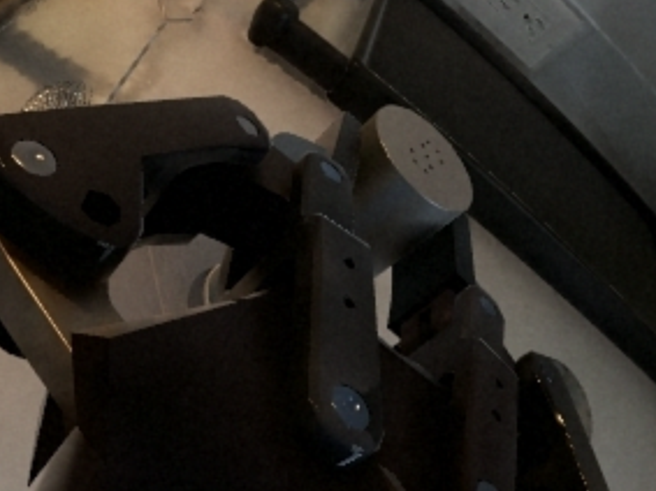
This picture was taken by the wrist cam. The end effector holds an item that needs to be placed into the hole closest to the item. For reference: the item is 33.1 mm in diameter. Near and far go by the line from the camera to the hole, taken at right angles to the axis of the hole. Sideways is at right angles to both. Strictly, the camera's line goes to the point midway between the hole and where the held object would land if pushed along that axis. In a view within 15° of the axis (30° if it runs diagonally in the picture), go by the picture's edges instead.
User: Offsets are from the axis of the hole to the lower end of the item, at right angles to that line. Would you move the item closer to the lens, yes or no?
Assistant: Yes
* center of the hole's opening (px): (238, 315)
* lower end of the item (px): (248, 307)
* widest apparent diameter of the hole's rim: 113 px
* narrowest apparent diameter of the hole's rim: 84 px
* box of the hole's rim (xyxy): [187, 266, 284, 367]
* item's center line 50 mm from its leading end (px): (349, 222)
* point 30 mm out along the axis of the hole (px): (292, 269)
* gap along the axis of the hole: 2.6 mm
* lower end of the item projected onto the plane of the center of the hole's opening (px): (244, 311)
